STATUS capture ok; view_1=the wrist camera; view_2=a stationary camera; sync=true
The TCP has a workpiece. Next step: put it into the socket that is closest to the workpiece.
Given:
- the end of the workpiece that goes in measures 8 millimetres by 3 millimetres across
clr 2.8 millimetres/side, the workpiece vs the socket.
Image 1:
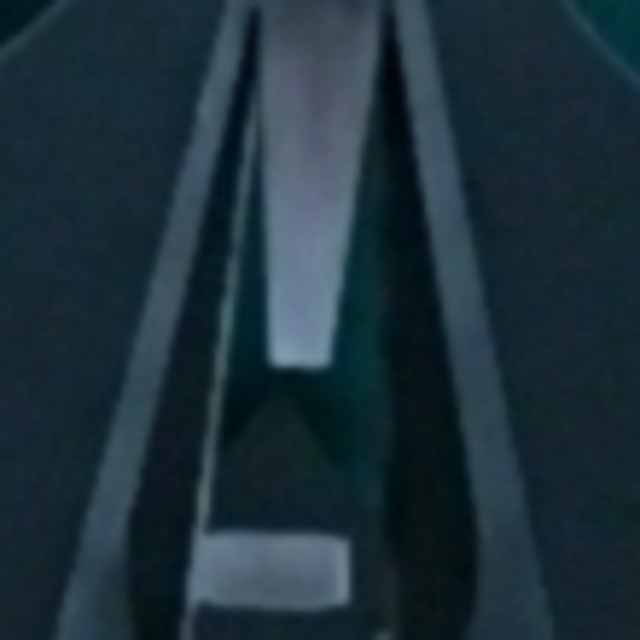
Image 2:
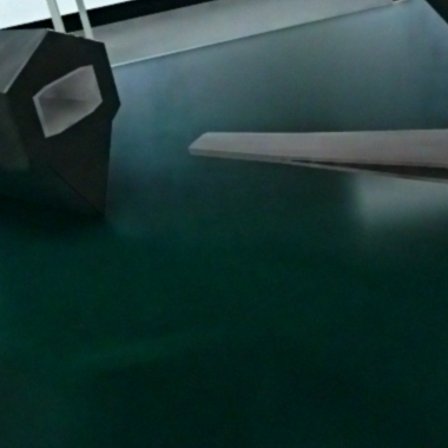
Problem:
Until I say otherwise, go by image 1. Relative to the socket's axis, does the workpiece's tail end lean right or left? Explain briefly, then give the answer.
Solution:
Leading end at [299, 360]
30 mm back along its center line: [311, 161]
If it were straight, that would be at [291, 137]
The difference has a component of 18.2 px right
At about 12.52 px/mm, that's 18.2 / 12.52 = 1.5 mm
Its tail end leans asin(1.5 / 30) = 3° that way, so its leading end points left
Final answer: right

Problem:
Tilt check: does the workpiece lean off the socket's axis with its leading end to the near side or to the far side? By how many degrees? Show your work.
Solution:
If it were straight, the workpiece would be seen about 39° from end-on
It's seen about 34° from end-on
Its tail end leans 39 - 34 = 5° to the near side, so its leading end points to the far side
Final answer: 5 degrees to the far side

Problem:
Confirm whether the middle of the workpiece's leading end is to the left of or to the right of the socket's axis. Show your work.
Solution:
Leading end at [299, 360], socket at [271, 569]
Gap along the axis ≈ 32.1 mm
Pushed straight in, it lands at [307, 536]
Its miss has a component of 37.4 px right
Scale that way ≈ 9.83 px/mm
Offset = 37.4 / 9.83 = 3.8 mm
Final answer: right

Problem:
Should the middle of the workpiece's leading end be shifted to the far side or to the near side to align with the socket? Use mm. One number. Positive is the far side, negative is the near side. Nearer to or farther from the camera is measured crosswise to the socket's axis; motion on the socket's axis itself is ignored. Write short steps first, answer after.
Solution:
Image 1: leading end at [299, 360], socket at [271, 569]
Image 2: leading end at [198, 143], socket at [70, 99]
Let g be the gap along the axis, d the offset away from image 1's camera, and s the offset to the right in image 1
s ≈ 3.8 mm
In image 1 it looks 20.3 mm out along the axis: 0.52 g + 0.85 d - 0.02 s = 20.3
In image 2 it looks 5.6 mm across the axis (down is positive): 0.85 d + 0.53 s = 5.6
Solving: g = 32.3 mm, d = 4.2 mm
Final answer: -4.2
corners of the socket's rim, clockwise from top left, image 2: [36, 94], [88, 66], [99, 104], [49, 135]
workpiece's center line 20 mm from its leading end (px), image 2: [308, 148]
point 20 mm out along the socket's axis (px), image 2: [148, 104]
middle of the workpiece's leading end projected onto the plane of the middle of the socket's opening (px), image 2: [63, 128]

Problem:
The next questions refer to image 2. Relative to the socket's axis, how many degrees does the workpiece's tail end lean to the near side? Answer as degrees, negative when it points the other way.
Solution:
5

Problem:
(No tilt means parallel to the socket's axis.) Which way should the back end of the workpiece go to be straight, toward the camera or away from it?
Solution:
Away from the camera, by 5°.
